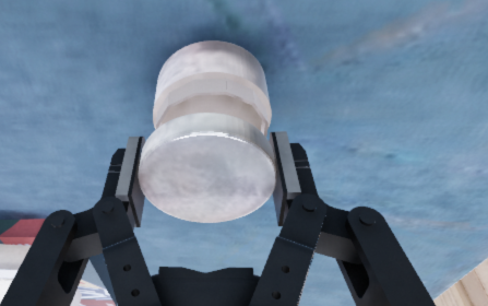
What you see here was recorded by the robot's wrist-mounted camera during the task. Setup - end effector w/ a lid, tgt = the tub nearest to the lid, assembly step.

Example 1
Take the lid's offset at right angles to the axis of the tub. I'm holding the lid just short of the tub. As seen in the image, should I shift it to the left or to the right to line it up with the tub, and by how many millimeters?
To the right, 2.3 mm
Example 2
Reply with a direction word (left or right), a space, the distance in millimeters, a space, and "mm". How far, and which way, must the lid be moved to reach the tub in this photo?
right 2.3 mm
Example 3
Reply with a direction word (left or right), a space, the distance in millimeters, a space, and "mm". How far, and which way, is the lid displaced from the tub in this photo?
left 2.3 mm
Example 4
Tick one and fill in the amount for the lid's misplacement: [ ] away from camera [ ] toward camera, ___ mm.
Away from camera, 3.1 mm
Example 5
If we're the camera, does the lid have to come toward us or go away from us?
toward us
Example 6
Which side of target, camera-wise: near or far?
Far.
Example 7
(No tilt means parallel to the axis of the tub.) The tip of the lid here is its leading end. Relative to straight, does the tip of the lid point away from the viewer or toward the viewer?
away
